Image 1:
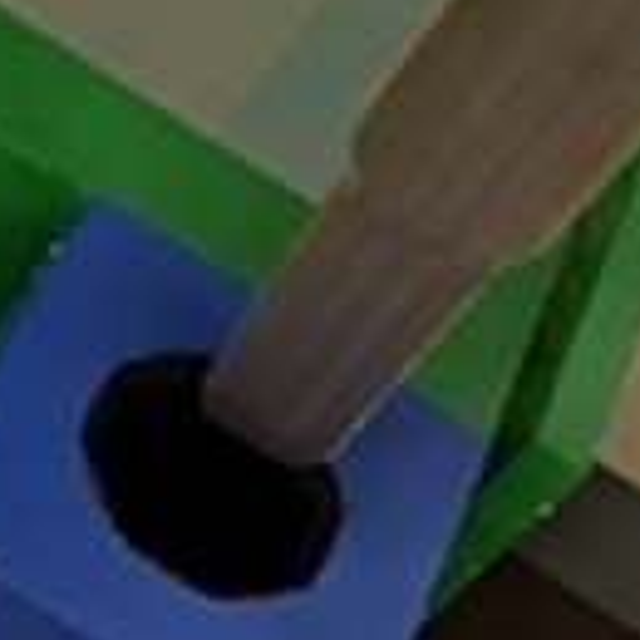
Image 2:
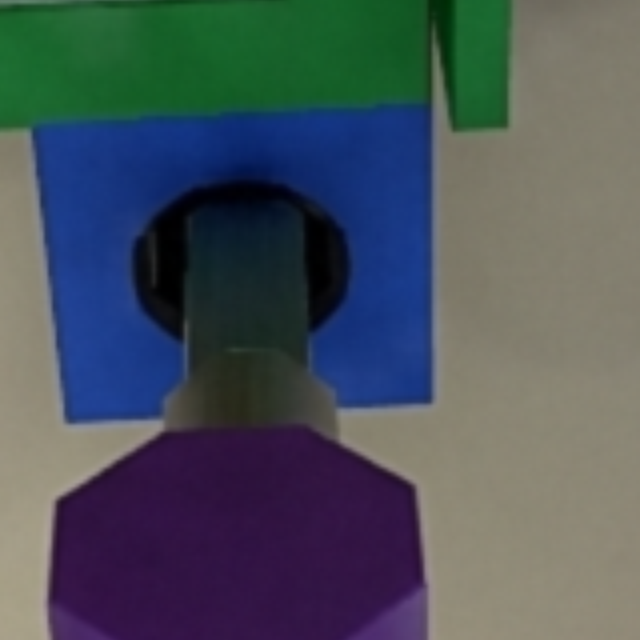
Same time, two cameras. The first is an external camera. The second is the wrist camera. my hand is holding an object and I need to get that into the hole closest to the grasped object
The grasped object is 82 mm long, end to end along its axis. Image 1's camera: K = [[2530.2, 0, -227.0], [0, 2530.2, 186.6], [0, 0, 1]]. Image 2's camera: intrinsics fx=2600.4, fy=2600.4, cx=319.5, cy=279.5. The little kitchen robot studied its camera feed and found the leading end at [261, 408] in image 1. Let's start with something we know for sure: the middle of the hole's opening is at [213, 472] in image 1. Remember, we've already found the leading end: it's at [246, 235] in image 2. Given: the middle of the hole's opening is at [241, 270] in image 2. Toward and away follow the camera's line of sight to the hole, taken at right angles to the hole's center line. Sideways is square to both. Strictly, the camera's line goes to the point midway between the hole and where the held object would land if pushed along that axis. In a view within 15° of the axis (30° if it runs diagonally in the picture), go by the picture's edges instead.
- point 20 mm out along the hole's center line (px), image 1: [383, 279]
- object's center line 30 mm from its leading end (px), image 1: [542, 68]
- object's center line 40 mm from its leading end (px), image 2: [255, 610]
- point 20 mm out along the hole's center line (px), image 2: [248, 451]
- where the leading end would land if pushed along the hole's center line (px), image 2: [245, 220]
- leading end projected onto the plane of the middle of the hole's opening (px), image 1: [248, 424]
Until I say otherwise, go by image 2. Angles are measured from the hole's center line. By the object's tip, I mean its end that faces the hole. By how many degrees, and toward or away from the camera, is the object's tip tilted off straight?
3 degrees, away from the camera.
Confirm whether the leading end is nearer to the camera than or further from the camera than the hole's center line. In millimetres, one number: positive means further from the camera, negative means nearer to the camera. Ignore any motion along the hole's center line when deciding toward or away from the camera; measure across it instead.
-4.4
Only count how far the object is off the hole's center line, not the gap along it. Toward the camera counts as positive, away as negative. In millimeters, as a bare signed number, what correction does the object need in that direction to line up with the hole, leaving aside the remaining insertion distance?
-4.4
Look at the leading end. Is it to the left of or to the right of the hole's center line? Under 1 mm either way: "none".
none
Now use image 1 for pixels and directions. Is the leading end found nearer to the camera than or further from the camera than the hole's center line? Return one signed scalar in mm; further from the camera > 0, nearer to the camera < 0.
+4.4
